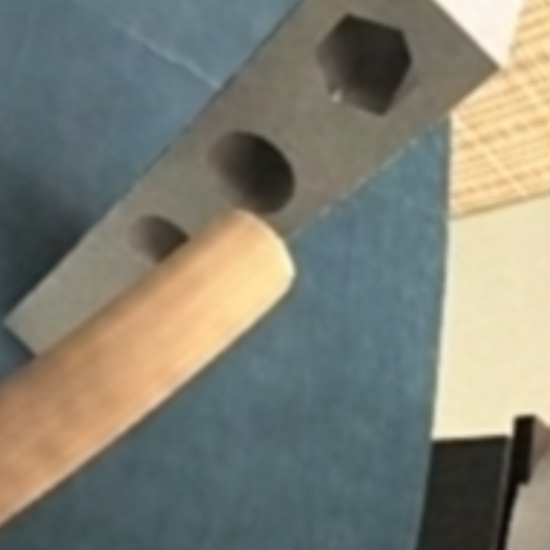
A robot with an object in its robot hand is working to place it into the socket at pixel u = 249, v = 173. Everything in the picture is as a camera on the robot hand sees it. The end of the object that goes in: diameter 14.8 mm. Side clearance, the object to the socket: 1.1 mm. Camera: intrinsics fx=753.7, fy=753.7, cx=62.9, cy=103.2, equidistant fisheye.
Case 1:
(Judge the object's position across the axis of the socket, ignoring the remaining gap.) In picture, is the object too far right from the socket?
Yes
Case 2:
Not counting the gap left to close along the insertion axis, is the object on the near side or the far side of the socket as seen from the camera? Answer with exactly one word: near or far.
near
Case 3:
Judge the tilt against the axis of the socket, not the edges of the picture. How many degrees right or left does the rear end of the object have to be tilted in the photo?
12° right.
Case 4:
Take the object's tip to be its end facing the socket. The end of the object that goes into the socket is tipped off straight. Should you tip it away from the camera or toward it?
away
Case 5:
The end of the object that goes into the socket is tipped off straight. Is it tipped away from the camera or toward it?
toward
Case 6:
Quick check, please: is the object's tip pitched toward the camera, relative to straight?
Yes
